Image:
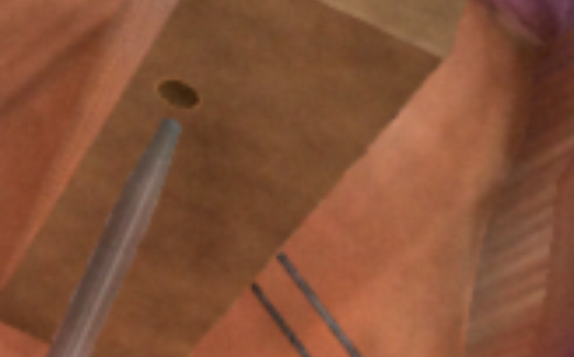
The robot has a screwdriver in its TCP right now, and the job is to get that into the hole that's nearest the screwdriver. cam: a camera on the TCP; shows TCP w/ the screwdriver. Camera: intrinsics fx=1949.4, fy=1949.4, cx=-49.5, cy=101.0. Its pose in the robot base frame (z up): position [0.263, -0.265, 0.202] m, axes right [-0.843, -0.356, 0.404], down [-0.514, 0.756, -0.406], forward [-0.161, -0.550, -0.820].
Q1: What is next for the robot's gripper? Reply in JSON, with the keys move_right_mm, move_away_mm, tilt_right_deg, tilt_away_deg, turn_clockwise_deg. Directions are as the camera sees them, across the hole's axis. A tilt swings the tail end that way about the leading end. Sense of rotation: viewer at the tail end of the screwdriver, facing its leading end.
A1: {"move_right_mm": -0.5, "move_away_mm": 3.4, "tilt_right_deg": 2, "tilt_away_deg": -10, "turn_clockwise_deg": 0}
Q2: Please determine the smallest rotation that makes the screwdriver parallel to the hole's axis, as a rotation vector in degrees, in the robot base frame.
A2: [10, 0, -1]
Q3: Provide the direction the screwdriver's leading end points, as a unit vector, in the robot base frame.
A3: [0.02, -0.98, 0.18]
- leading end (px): [171, 124]
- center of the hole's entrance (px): [178, 94]
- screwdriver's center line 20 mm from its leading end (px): [106, 271]
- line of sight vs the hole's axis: 54°
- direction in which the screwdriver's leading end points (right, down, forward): [0.41, -0.82, 0.39]
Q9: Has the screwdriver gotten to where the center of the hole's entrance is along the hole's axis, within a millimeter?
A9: no
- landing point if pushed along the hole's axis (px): [188, 79]
